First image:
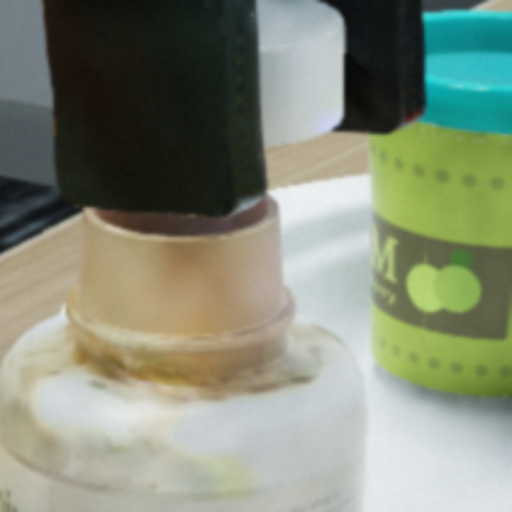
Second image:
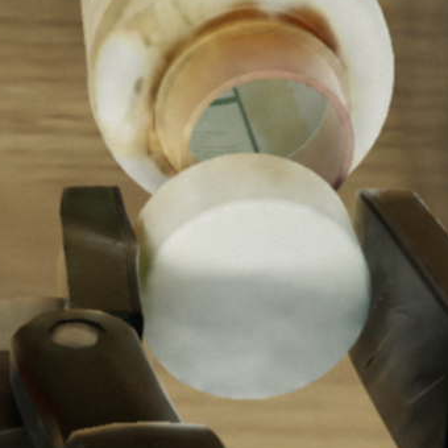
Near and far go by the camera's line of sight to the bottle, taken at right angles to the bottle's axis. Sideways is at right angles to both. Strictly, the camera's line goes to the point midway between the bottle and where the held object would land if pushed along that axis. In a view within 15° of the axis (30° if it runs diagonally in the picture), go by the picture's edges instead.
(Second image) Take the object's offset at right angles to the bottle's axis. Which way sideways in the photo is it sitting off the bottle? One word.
left
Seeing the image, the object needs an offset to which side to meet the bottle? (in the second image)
The right
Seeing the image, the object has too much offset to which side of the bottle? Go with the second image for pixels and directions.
The left
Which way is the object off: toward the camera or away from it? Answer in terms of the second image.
Away from the camera, 5 mm.
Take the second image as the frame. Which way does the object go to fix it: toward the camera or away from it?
Toward the camera, 5 mm.
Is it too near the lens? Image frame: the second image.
No
